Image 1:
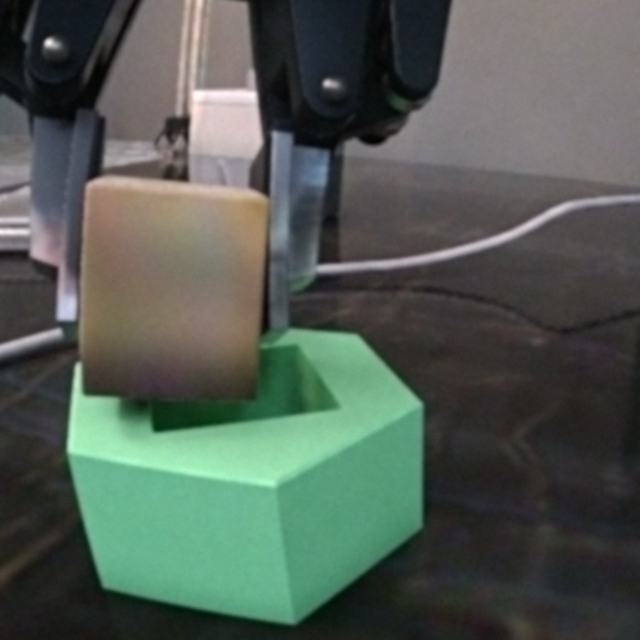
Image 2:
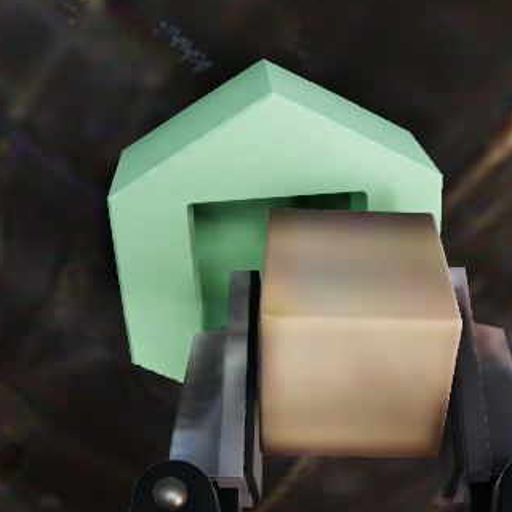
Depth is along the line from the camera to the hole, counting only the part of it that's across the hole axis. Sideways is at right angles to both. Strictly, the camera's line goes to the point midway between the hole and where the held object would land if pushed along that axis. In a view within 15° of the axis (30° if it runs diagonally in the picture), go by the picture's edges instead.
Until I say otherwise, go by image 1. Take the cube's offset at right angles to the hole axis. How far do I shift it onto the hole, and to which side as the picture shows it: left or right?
12 mm to the right

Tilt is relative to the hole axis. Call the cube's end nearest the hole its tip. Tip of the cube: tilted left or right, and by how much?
Left by 6°

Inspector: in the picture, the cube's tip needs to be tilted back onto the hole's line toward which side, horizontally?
Right

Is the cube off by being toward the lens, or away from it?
Toward the lens, 1 mm.

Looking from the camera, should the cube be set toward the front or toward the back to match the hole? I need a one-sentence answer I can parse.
It should be set toward the back.

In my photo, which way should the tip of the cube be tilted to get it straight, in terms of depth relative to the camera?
Away from the camera
